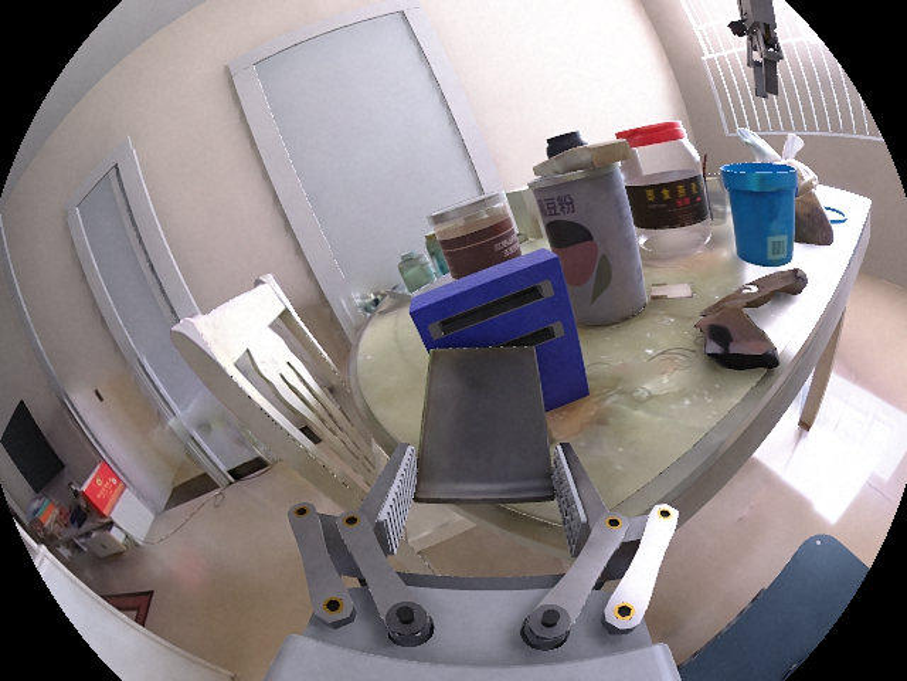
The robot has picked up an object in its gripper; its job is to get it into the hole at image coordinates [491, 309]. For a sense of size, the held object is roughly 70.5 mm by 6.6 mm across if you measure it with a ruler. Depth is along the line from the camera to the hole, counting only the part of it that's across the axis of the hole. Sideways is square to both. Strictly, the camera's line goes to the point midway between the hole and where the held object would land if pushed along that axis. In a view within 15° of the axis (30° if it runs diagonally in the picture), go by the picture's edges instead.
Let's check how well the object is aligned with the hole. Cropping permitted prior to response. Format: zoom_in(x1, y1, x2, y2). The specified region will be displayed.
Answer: zoom_in(370, 280, 670, 580)
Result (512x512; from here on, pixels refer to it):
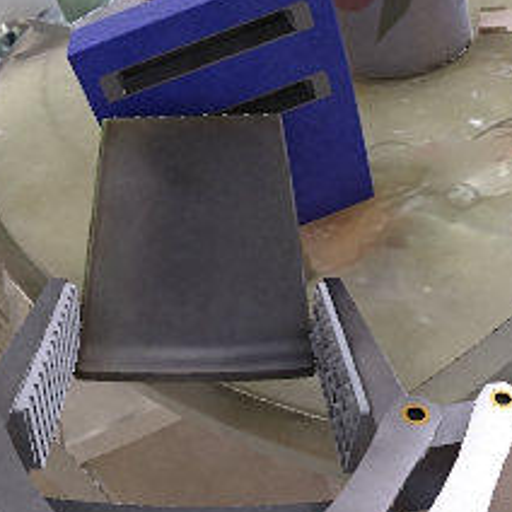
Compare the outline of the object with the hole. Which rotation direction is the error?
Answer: Clockwise
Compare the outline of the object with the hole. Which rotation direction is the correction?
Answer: Counterclockwise
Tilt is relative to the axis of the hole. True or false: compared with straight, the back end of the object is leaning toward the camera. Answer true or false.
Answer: false
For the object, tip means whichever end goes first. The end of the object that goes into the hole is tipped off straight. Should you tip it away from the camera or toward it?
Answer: away
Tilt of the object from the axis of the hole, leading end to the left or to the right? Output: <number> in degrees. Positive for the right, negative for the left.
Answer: 12
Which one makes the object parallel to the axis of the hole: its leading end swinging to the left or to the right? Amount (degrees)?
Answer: 12° left
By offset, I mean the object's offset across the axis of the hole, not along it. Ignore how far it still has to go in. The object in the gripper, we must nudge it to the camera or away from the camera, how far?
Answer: To the camera, 22 mm.
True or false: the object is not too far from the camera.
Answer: False
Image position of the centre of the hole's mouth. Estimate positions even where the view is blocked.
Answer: [207, 51]
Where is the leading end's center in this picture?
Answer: [191, 119]
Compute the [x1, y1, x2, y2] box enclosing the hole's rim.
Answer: [114, 6, 297, 95]
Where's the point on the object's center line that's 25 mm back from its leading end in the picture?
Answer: [192, 169]
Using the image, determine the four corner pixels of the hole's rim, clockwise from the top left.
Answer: [114, 73], [291, 6], [297, 30], [124, 95]
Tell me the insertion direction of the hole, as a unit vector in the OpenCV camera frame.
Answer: [-0.05, -0.42, 0.91]
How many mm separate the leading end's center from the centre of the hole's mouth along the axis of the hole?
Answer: Hard to tell at this size: roughly 0 to 12 mm. A closer look would settle it.
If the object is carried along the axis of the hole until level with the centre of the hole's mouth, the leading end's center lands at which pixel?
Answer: [189, 110]
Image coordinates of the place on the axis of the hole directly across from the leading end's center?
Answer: [210, 58]
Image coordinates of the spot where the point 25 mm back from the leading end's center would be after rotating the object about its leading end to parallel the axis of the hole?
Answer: [201, 150]
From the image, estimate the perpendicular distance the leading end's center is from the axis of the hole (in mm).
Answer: 26
